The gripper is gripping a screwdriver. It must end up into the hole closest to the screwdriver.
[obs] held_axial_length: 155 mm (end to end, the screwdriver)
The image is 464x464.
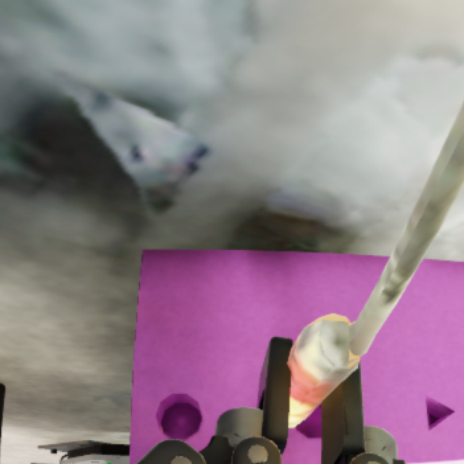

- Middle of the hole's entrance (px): x=314, y=415
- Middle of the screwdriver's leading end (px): x=286, y=406
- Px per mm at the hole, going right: 2.3
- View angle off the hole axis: 16 degrees
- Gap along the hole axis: 13.4 mm
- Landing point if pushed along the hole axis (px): x=282, y=413

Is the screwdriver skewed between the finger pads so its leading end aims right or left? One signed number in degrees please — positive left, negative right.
-1

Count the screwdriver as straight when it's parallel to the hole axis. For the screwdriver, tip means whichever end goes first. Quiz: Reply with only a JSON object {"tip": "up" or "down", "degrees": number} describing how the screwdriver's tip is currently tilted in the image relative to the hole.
{"tip": "down", "degrees": 3}

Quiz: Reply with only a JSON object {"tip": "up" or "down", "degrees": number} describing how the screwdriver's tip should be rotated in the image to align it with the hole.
{"tip": "up", "degrees": 3}

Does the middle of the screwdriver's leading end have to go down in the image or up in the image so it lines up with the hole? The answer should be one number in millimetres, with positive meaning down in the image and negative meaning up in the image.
+0.8

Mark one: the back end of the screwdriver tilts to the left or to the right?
right
